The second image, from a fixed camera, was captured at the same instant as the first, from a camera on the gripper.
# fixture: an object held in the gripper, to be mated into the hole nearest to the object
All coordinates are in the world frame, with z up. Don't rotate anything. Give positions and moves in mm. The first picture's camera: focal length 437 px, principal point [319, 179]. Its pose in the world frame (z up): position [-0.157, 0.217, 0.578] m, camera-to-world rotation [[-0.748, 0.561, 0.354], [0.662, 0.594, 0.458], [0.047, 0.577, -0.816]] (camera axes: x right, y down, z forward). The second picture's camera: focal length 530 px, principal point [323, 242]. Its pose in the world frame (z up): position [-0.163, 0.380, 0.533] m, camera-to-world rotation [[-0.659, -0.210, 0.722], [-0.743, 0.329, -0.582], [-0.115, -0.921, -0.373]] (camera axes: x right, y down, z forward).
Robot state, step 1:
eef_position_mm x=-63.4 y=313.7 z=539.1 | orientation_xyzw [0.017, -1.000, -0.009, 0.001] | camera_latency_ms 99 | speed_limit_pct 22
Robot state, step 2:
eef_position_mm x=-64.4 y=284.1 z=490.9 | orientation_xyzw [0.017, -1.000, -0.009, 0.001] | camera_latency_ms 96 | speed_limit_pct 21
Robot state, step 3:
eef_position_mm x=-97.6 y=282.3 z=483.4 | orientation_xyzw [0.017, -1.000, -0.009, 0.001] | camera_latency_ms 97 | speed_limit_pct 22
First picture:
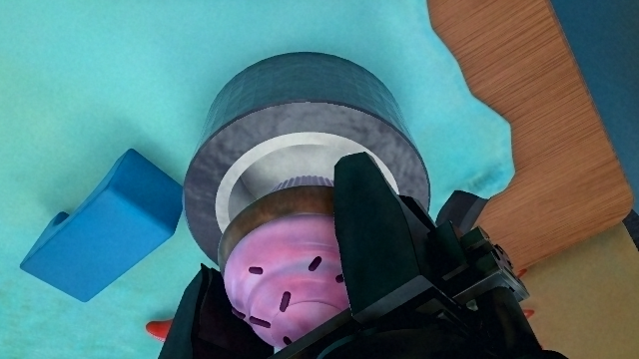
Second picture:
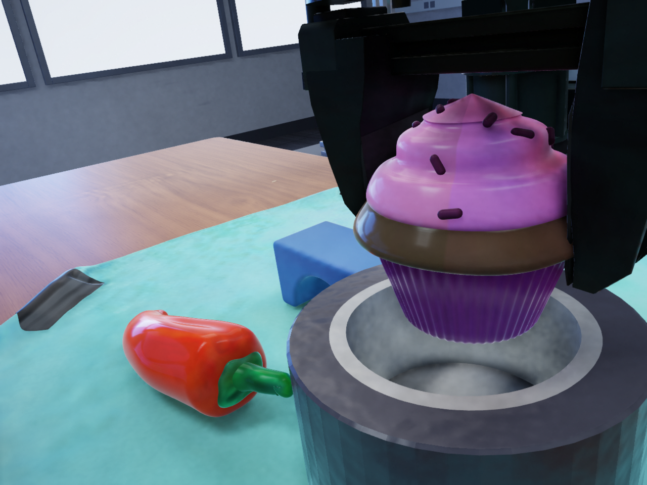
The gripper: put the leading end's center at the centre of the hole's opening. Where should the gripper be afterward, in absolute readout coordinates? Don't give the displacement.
x=-95.6 y=284.2 z=480.5

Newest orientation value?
[0.017, -1.000, -0.009, 0.001]
